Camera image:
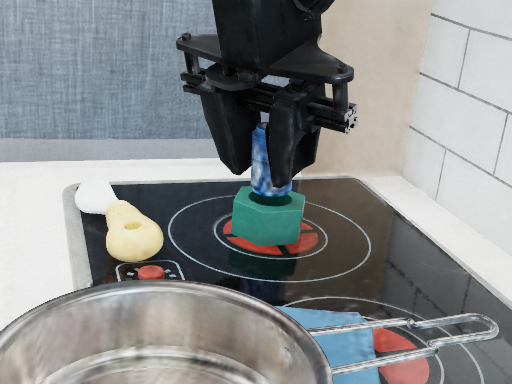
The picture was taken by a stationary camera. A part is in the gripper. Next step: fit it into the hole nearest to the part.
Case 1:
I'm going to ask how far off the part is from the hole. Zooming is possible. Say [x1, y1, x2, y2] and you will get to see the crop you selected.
[220, 140, 320, 240]
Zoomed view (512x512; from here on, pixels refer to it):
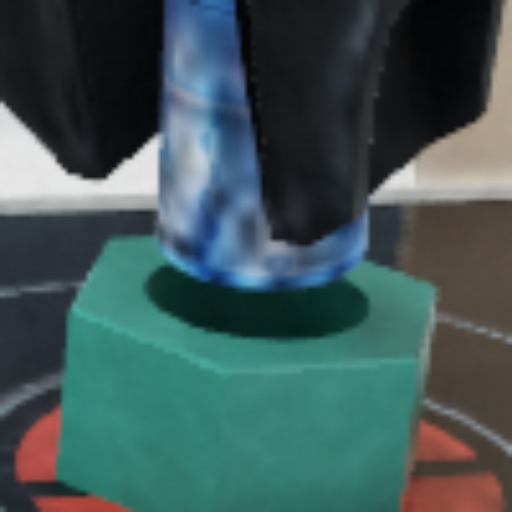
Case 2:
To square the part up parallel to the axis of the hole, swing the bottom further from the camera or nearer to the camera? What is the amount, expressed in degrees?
2° nearer
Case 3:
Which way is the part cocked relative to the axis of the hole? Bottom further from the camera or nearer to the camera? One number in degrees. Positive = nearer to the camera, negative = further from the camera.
-2
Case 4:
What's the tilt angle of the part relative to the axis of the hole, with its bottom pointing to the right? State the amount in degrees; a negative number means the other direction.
+3
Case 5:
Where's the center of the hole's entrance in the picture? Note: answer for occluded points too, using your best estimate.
(257, 295)
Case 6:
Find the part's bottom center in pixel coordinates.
(260, 250)
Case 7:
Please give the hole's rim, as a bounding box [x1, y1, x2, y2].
[144, 253, 369, 340]
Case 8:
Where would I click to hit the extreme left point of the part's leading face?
(155, 244)
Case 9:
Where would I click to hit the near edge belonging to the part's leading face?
(256, 292)
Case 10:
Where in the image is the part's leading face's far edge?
(264, 211)
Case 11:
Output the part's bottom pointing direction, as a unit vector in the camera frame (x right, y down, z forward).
[-0.04, 0.92, 0.39]
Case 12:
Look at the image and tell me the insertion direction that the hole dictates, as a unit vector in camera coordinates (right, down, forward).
[-0.09, 0.93, 0.36]
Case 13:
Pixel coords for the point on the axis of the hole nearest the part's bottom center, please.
(262, 250)
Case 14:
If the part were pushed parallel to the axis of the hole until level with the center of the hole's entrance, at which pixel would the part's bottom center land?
(255, 295)
